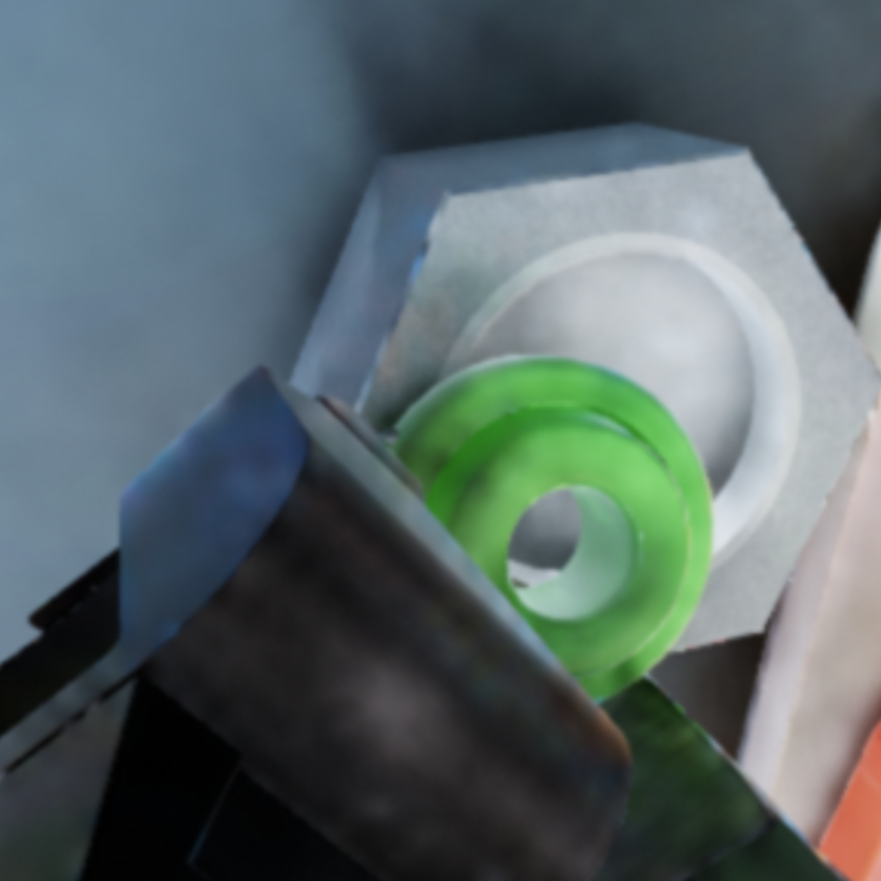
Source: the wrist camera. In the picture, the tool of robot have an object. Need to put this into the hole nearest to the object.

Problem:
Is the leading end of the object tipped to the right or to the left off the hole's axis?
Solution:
Left
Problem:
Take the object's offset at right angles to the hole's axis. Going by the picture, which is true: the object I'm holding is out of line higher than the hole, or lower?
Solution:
lower
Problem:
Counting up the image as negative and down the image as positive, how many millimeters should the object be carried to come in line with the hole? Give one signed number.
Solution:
-6.4 mm
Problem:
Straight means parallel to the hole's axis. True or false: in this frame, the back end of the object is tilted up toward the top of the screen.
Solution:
True
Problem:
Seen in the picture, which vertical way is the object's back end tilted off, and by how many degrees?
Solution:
Up, 10°
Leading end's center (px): [524, 530]
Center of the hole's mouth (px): [619, 432]
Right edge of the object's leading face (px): [684, 511]
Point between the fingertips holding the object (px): [486, 566]
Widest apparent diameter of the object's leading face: 351 px
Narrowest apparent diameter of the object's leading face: 322 px
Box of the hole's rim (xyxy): [442, 248, 786, 598]
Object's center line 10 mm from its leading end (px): [560, 549]
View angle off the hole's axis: 27°
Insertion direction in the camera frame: [-0.28, -0.31, 0.91]
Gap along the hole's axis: 8.6 mm
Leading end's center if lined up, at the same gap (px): [650, 456]
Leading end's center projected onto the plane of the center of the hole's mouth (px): [499, 501]
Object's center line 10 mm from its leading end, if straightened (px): [556, 568]
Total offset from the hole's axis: 14.7 mm
